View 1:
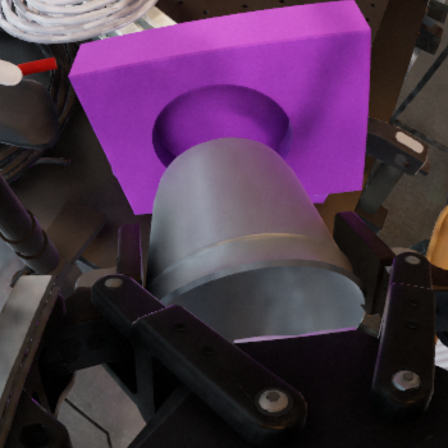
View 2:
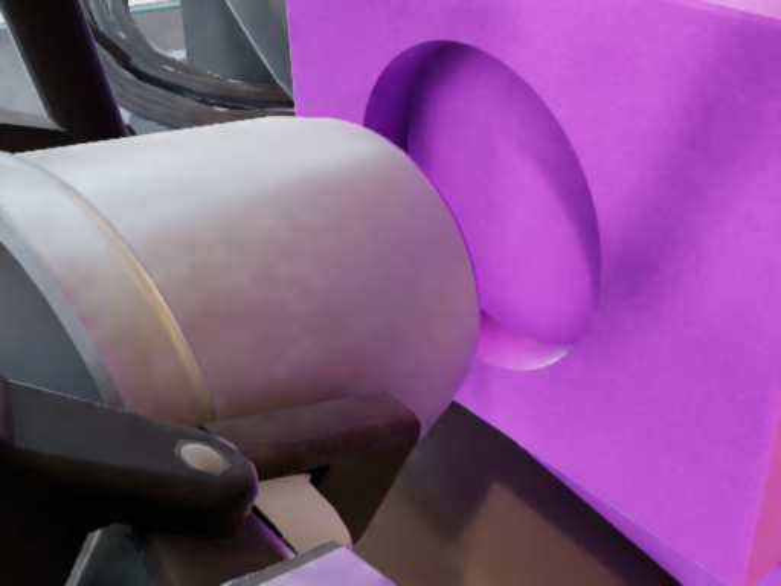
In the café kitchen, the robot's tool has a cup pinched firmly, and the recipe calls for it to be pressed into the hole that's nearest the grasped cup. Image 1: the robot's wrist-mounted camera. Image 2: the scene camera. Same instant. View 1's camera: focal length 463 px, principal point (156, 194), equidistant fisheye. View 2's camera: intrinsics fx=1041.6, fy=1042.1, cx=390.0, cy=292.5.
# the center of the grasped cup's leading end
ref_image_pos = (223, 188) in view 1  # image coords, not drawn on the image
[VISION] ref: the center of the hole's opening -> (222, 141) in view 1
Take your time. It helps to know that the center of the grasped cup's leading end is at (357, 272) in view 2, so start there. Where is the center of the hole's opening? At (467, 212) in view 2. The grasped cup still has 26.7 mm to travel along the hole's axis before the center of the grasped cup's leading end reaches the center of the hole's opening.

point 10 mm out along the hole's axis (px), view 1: (222, 156)
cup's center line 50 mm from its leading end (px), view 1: (244, 282)
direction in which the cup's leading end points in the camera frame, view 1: [-0.05, -0.68, 0.74]
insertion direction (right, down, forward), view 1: [0.08, -0.76, 0.64]
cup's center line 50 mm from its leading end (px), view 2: (125, 382)
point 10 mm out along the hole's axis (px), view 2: (428, 228)
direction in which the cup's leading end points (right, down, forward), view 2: [0.66, -0.33, 0.67]
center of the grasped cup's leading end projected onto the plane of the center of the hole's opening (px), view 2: (466, 225)
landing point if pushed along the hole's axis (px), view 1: (222, 145)
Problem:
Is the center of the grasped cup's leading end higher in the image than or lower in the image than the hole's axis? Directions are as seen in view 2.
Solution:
lower
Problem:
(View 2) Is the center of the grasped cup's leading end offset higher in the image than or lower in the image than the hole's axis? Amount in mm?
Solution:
lower, 2.2 mm
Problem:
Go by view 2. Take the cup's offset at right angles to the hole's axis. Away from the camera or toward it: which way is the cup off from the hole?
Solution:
away
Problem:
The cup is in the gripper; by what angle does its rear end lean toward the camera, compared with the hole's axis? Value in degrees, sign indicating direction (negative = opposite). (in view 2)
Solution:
10.4
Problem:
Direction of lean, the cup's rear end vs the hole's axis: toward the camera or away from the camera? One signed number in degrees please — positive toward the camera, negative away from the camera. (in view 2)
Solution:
10.4
